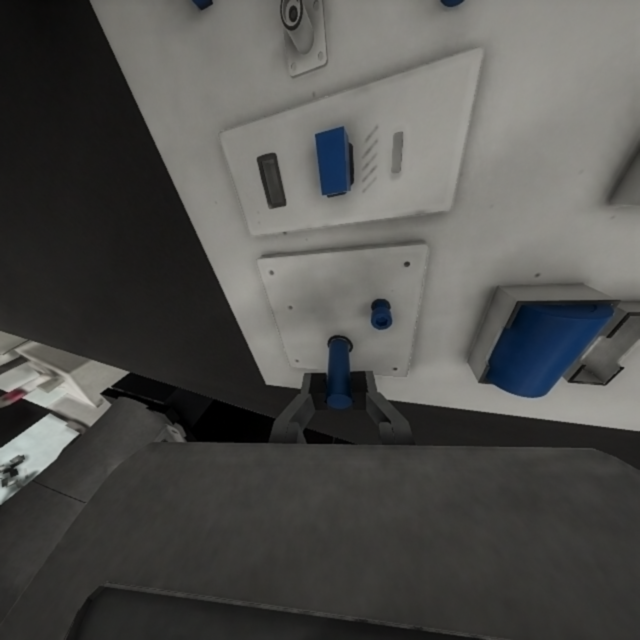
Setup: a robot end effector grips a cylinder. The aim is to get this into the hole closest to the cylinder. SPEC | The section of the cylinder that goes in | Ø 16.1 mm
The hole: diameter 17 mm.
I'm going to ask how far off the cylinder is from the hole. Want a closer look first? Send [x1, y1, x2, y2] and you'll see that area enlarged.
[290, 340, 390, 440]
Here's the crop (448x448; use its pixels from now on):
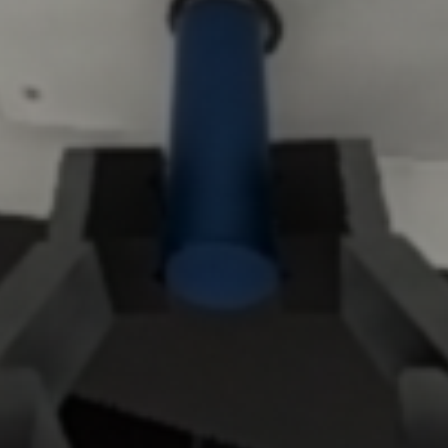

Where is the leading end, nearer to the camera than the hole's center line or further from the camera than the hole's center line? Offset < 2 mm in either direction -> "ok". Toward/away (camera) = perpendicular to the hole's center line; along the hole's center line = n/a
nearer

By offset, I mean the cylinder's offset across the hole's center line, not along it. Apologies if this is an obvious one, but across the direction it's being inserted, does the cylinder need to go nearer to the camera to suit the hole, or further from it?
further

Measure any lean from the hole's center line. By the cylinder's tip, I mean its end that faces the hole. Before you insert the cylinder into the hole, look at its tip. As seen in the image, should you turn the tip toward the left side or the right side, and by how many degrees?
The right side, 8.8 degrees
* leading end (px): (219, 27)
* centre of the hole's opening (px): (224, 24)
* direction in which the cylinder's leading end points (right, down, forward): [0.08, -0.55, 0.83]
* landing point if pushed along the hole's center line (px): (222, 11)
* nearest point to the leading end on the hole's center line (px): (221, 40)
